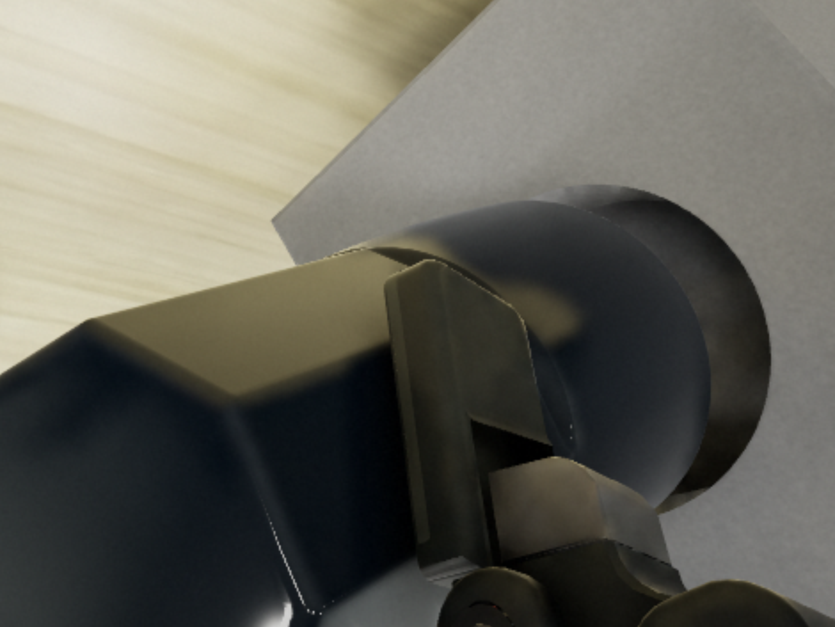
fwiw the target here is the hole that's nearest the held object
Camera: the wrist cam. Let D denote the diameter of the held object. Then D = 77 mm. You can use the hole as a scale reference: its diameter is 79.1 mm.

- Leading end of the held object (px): [527, 370]
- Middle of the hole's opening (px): [585, 351]
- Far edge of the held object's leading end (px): [381, 386]
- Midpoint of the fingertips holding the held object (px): [276, 354]
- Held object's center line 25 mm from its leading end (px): [485, 391]
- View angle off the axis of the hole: 20°
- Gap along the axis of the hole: 17 mm
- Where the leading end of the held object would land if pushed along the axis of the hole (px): [555, 367]
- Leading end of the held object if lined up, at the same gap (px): [558, 353]
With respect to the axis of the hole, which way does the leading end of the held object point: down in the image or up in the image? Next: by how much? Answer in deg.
Up, 7°
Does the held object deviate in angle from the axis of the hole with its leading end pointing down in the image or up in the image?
Up
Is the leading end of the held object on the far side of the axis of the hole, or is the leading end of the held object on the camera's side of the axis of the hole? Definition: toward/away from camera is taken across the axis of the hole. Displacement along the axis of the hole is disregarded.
Far side
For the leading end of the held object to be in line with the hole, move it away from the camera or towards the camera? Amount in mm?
Towards, 8 mm
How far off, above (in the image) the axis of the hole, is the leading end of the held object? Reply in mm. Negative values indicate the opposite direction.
-3
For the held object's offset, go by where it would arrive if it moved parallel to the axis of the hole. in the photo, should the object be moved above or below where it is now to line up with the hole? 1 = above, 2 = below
1
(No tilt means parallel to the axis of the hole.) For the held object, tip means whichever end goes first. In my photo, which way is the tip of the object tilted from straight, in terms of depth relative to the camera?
Away from the camera
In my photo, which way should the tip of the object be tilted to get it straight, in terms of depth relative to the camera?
Toward the camera
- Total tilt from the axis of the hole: 7°
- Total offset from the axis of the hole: 8 mm
